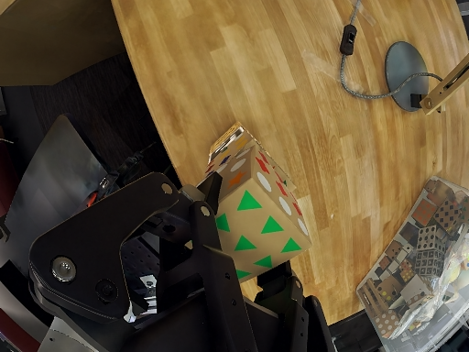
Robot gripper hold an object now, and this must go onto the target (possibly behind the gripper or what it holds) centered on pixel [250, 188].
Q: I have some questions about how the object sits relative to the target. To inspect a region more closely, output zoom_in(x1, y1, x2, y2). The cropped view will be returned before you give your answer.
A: zoom_in(170, 110, 340, 280)
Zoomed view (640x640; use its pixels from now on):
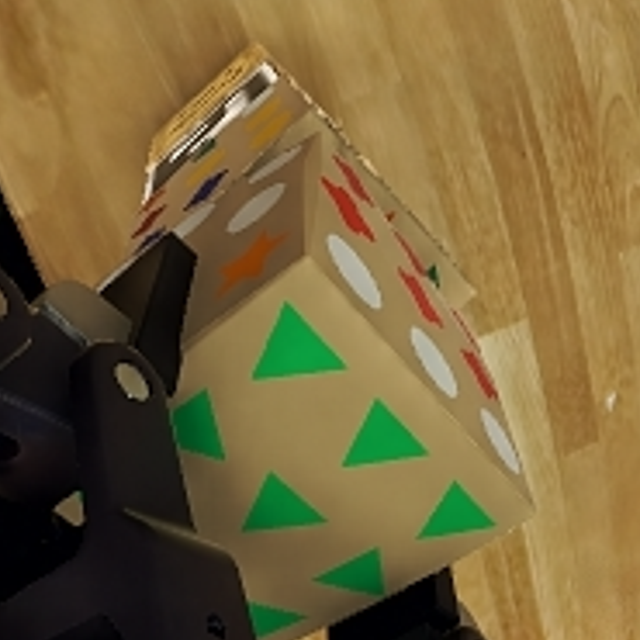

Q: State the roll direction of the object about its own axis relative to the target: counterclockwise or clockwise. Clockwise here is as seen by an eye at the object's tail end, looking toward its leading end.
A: Clockwise

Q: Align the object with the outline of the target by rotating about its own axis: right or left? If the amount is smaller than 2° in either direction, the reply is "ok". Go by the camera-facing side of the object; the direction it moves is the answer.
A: Left

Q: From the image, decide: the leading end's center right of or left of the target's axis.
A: Left

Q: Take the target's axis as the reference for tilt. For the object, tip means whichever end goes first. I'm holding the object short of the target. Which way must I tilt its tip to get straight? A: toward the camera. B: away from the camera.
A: B

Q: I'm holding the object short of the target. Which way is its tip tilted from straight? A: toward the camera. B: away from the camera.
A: A

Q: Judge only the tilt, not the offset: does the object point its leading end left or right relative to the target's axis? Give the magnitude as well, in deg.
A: Right, 8°

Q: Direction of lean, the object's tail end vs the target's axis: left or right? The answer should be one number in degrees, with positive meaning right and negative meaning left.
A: -8

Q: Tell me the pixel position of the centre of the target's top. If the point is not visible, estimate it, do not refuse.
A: (302, 294)

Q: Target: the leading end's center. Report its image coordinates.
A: (286, 312)

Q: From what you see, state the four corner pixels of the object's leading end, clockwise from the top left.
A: (91, 284), (316, 123), (474, 337), (261, 460)

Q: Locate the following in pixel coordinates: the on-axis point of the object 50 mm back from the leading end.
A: (283, 479)

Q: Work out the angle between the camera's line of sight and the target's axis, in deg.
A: 24°

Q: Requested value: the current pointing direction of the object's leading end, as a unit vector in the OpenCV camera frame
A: [0.06, -0.43, 0.90]

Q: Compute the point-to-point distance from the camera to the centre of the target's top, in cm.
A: 16.9 cm

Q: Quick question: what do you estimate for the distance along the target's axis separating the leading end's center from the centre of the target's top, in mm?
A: 8 mm

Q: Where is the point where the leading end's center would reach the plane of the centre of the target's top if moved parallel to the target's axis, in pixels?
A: (282, 298)
